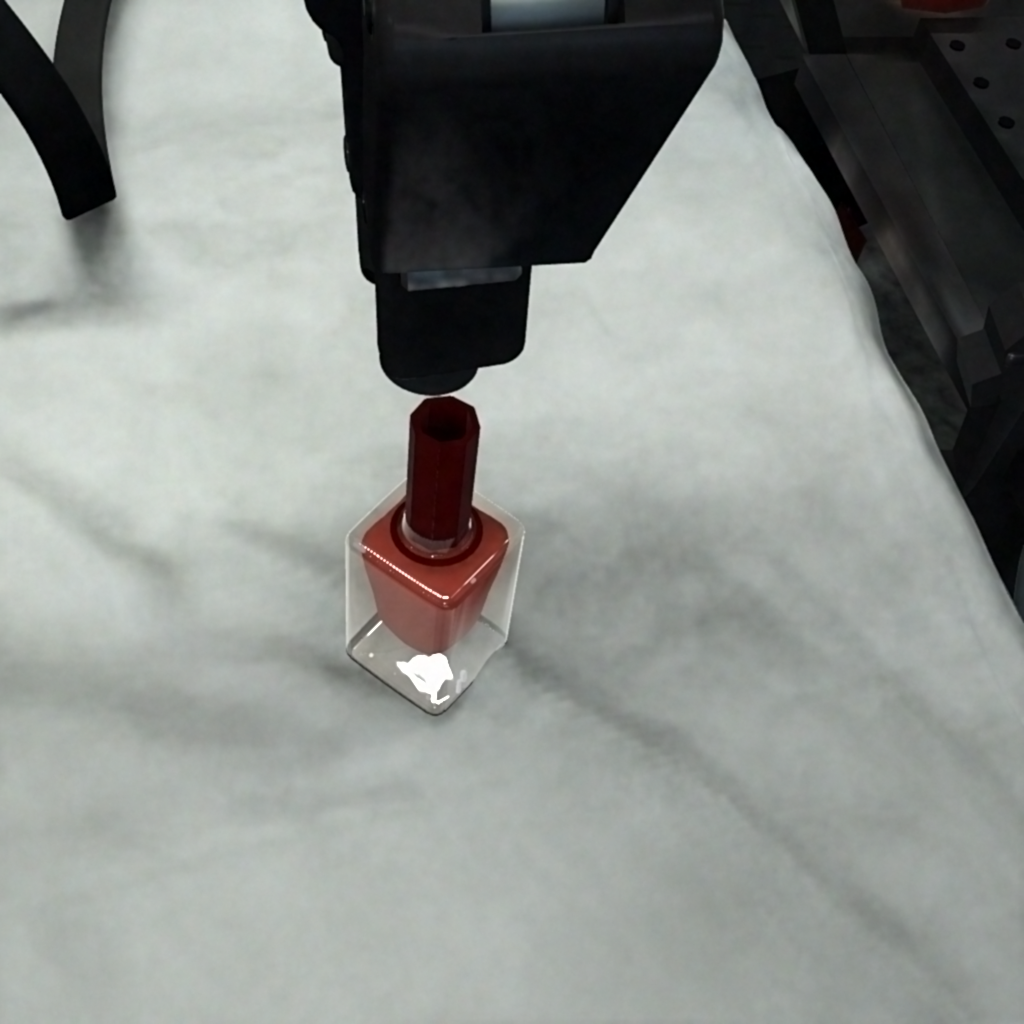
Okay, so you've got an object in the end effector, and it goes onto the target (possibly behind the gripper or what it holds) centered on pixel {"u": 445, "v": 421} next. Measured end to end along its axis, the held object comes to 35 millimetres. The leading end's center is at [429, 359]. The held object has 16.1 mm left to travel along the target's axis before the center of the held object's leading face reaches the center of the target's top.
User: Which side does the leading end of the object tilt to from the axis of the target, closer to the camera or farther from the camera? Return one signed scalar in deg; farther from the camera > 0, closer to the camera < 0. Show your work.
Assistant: If it were straight, the object would be seen about 44° from end-on
It's seen about 44° from end-on
Its top leans 44 - 44 = 0°
So: 0
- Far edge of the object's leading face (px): [432, 324]
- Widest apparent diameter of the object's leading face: 100 px
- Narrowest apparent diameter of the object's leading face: 72 px
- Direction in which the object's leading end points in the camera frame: [-0.11, 0.60, 0.79]
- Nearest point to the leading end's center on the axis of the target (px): [450, 358]
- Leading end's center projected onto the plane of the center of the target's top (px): [425, 422]
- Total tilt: 1 degree
